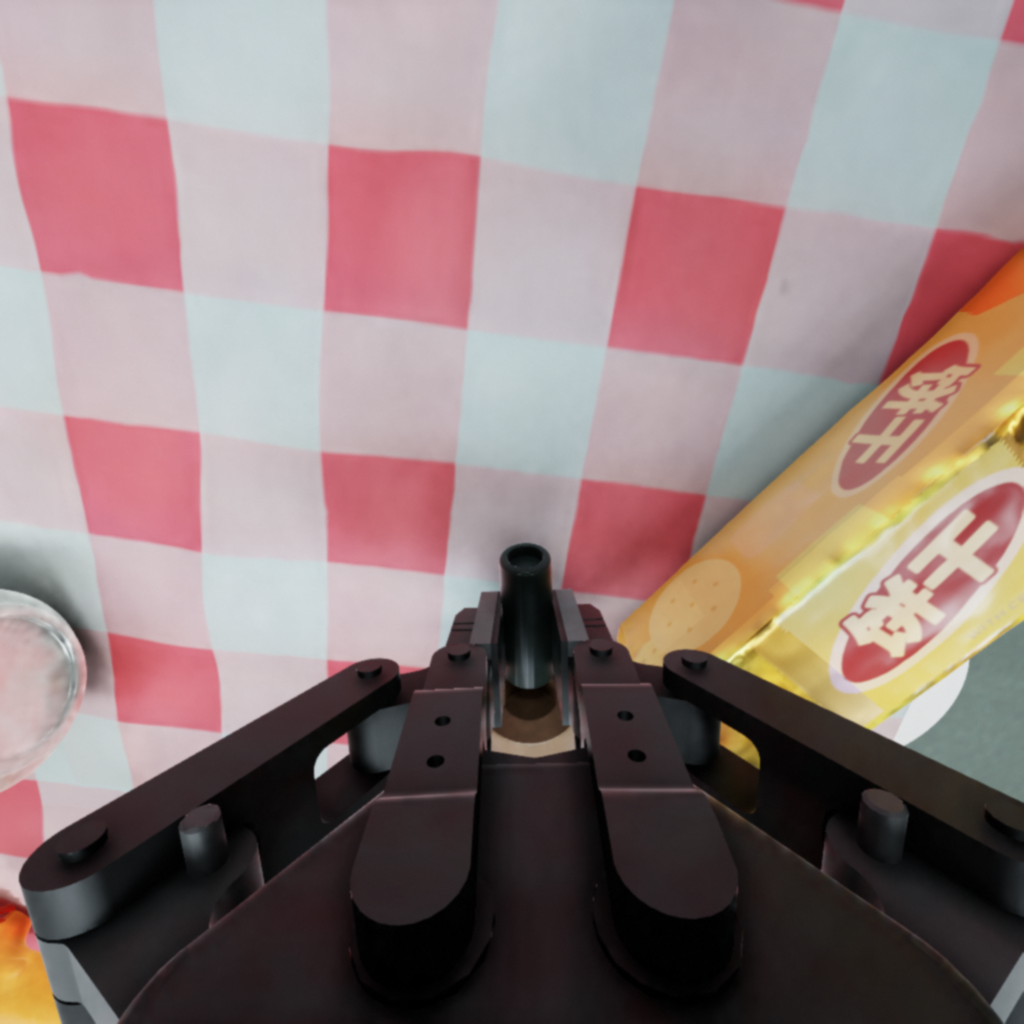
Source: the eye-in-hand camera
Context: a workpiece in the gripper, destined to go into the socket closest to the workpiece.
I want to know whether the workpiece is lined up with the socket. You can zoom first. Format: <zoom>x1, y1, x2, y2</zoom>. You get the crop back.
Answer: <zoom>400, 520, 640, 760</zoom>
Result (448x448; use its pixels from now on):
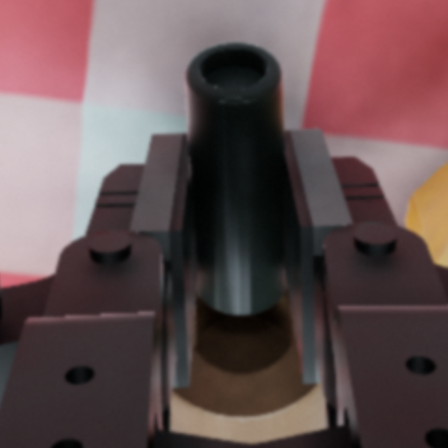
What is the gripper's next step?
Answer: Tilt the workpiece's tail end 4 degrees toward the camera, pivoting on its leading end. Shift the workpiece 4.6 mm toward the camera. Then guide it straight in.
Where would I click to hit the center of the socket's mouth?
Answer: (241, 323)
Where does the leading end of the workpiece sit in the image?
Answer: (241, 276)
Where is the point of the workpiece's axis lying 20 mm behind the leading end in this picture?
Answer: (238, 189)
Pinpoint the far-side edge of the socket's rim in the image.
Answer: (239, 278)
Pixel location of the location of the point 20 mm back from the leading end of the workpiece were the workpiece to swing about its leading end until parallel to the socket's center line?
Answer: (237, 197)
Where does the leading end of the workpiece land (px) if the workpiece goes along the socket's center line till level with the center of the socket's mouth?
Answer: (242, 299)
